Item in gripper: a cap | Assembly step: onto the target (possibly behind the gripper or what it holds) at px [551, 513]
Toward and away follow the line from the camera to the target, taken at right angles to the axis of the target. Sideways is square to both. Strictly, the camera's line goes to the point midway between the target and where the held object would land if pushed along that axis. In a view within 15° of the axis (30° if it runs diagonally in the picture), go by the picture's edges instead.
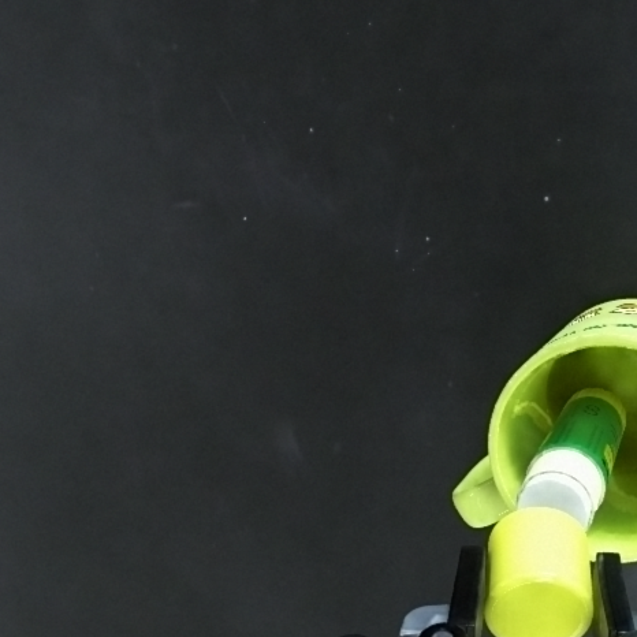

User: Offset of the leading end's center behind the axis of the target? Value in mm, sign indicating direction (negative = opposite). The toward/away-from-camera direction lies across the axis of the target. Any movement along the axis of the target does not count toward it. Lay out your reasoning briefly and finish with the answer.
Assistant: Leading end at (538, 546), target at (551, 513)
Gap along the axis ≈ 20.1 mm
Pushed straight on, it lands at (550, 518)
Its miss has a component of 4.8 px away from the viewer
Scale that way ≈ 2.67 px/mm
Offset = 4.8 / 2.67 = 1.8 mm
Answer: 1.8

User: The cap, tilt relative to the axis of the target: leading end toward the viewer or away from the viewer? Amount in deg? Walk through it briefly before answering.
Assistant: Leading end at (538, 546)
20 mm back along its center line: (538, 592)
If it were straight, that would be at (523, 578)
The difference has a component of 7.9 px away from the viewer
At about 3.0 px/mm, that's 7.9 / 3.0 = 2.6 mm
Its tail end leans asin(2.6 / 20) = 7° that way, so its leading end points toward the viewer
Answer: 7° toward

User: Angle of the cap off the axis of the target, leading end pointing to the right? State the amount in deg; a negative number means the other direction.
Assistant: -16

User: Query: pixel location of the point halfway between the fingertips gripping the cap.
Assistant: (538, 574)
